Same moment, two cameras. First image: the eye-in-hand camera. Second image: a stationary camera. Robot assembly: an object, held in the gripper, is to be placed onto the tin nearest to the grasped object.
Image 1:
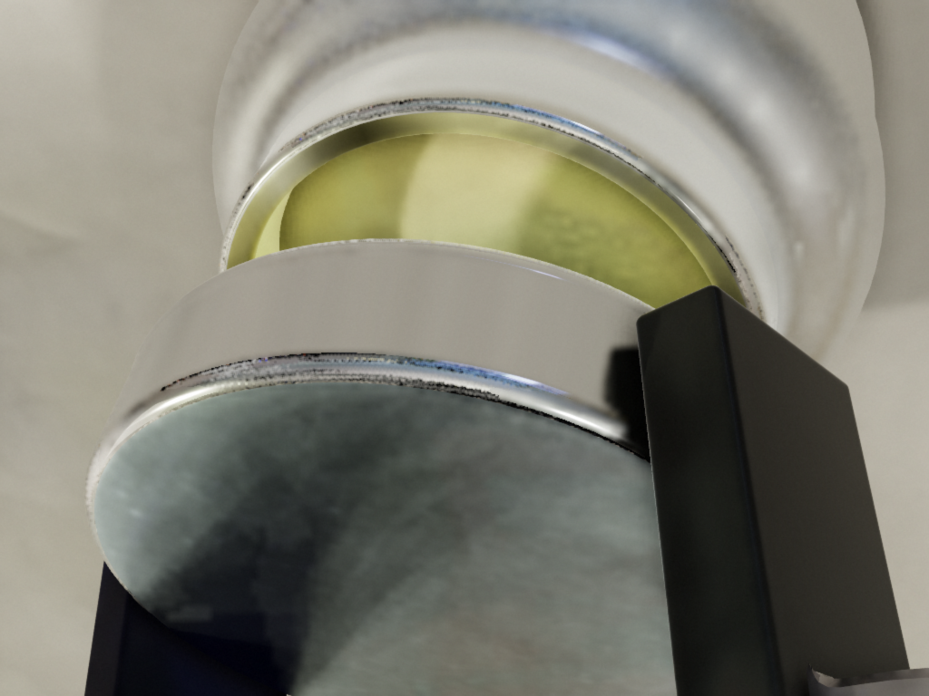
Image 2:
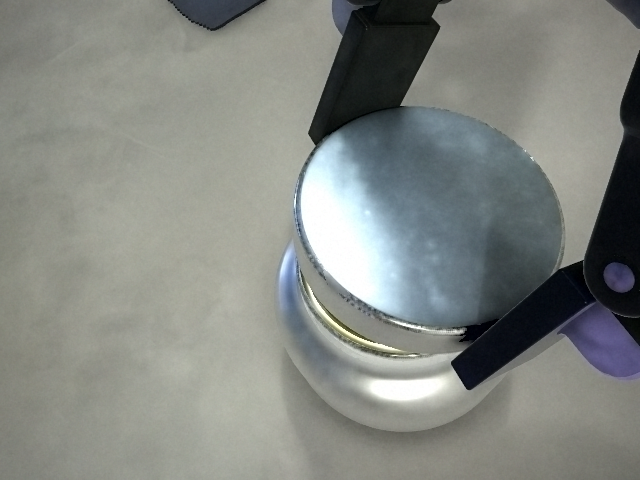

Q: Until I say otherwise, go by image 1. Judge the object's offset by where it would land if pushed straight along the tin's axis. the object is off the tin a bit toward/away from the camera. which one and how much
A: away, 4.4 mm
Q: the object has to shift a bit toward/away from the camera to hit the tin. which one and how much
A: toward, 4.4 mm
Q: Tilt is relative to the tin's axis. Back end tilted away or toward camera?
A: away
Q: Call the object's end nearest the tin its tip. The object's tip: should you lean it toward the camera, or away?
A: away
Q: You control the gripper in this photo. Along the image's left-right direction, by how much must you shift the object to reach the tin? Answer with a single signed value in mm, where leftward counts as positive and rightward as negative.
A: +1.4 mm
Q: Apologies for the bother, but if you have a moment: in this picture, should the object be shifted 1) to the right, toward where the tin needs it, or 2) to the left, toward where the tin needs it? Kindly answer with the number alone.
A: 2
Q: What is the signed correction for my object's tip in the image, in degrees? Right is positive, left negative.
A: 7°
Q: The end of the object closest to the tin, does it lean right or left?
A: It leans left.
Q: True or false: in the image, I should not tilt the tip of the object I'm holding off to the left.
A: True
